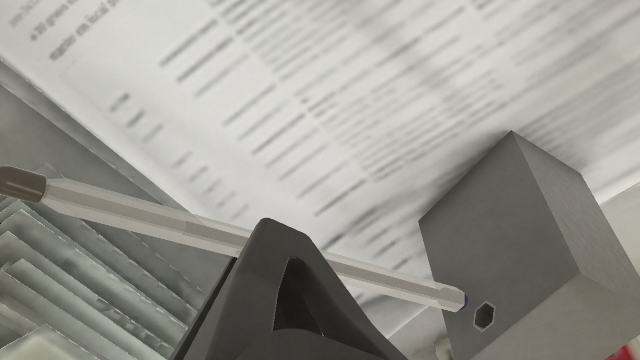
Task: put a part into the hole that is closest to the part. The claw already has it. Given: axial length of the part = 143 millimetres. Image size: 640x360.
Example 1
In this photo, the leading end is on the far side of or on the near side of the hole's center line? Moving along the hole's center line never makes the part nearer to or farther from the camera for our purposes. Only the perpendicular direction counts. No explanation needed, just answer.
Far side

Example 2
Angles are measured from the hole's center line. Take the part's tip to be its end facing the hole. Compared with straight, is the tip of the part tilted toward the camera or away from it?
The tip is tilted 10° away from the camera.

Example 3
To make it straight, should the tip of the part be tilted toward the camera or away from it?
The tip should be tilted 10° toward the camera.

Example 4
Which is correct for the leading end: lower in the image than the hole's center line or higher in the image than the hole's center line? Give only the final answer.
Higher

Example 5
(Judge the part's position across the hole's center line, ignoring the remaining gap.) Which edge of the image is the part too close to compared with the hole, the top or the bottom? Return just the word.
top

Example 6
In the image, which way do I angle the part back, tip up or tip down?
Tip down

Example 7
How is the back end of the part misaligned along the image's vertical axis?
Tilted down
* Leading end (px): (461,301)
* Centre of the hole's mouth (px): (484,316)
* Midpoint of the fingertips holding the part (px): (273,240)
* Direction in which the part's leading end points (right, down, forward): [0.78, 0.27, 0.57]
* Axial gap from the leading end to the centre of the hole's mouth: 9.2 mm
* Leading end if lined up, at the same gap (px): (462,306)
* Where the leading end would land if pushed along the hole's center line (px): (482,311)
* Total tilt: 12°
